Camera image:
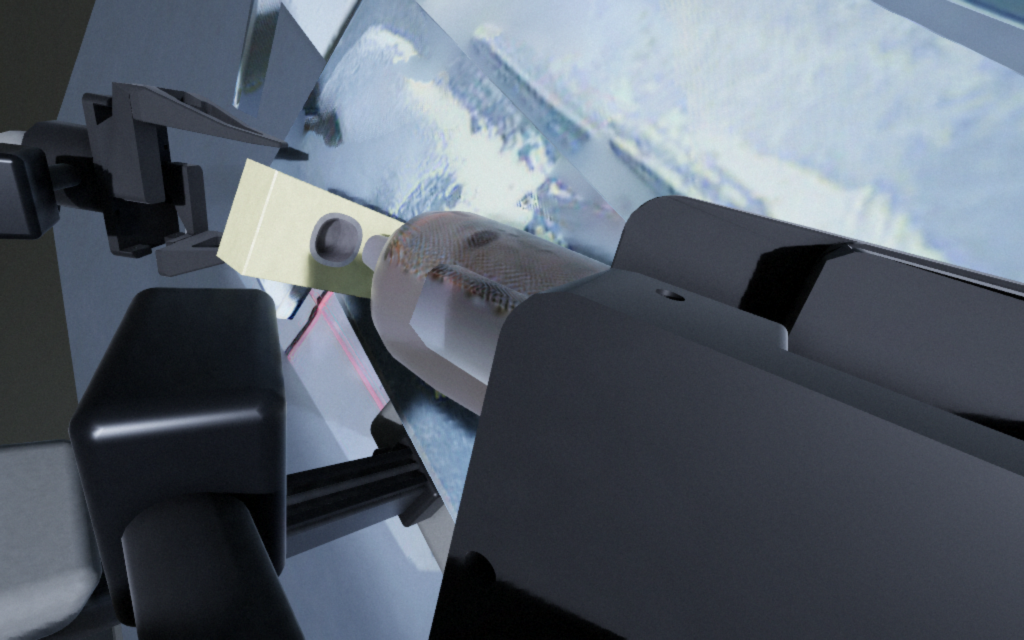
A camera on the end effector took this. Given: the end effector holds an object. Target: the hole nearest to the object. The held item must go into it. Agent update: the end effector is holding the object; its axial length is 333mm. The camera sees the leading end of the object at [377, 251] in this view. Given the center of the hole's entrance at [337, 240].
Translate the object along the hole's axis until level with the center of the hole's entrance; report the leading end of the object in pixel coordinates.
[358, 242]

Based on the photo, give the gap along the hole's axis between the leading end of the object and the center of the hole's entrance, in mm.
16

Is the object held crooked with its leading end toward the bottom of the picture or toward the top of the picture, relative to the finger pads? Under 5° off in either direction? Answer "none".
none

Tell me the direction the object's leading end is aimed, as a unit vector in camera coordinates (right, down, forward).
[-0.77, -0.39, 0.51]

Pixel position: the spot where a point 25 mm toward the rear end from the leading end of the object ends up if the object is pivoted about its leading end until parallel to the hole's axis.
[410, 268]

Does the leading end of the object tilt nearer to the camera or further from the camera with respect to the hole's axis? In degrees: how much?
1° nearer

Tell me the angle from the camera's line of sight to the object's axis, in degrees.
39

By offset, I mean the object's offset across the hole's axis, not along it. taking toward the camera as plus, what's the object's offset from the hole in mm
-11 mm

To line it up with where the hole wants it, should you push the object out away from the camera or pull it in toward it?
Pull in
